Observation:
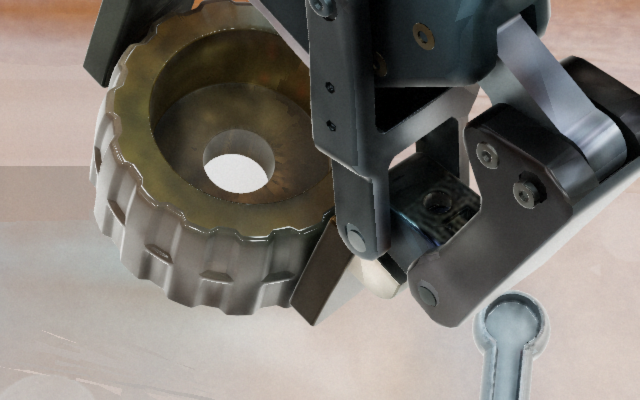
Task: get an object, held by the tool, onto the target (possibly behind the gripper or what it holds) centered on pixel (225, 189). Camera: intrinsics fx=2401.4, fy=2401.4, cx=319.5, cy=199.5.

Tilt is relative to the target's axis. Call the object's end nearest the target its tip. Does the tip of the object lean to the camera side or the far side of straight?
It leans to the camera side, by 3.2°.
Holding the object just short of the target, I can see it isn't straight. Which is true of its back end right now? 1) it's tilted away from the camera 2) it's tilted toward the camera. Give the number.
1
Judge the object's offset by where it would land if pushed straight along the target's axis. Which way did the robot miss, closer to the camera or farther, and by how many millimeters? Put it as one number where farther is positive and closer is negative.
-2.0 mm
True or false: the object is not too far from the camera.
True
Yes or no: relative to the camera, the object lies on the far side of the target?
No
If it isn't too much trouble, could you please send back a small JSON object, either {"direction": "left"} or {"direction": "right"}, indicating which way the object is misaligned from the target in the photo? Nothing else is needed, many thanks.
{"direction": "right"}
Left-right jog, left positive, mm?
1.7 mm
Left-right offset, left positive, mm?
-1.7 mm
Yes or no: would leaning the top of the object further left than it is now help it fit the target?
yes
